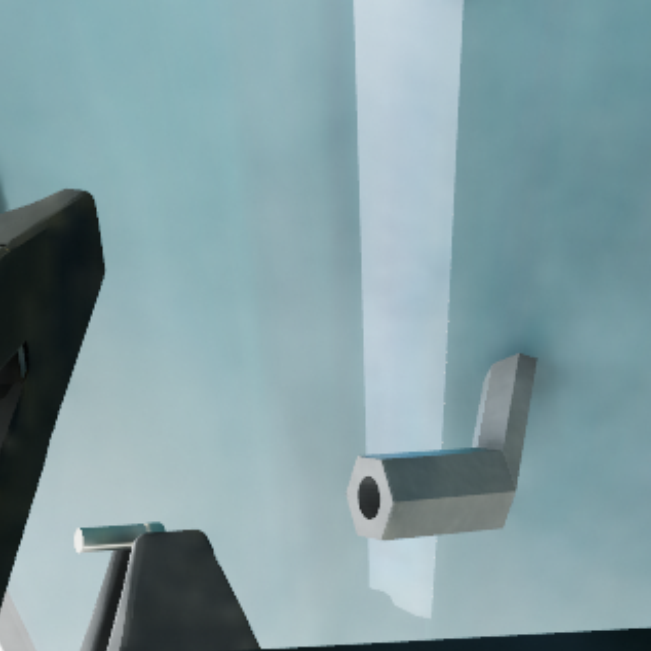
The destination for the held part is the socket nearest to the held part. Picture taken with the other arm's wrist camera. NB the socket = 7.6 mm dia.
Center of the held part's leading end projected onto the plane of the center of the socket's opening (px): (345, 524)
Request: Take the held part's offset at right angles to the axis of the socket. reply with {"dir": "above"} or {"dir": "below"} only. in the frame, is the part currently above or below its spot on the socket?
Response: {"dir": "below"}
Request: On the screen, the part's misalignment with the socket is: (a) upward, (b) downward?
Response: (b) downward
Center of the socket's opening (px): (368, 497)
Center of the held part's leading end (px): (161, 542)
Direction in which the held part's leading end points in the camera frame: [0.83, 0.07, 0.55]
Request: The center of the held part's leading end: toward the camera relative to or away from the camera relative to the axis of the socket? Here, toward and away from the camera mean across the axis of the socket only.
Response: Away
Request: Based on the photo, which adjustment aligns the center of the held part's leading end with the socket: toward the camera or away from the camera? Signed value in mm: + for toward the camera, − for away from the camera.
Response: +9
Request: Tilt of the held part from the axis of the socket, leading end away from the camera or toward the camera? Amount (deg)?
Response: Toward, 2°
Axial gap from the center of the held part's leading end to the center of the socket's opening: 36 mm
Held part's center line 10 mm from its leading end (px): (103, 546)
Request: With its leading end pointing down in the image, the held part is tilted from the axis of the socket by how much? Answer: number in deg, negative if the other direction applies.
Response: +1
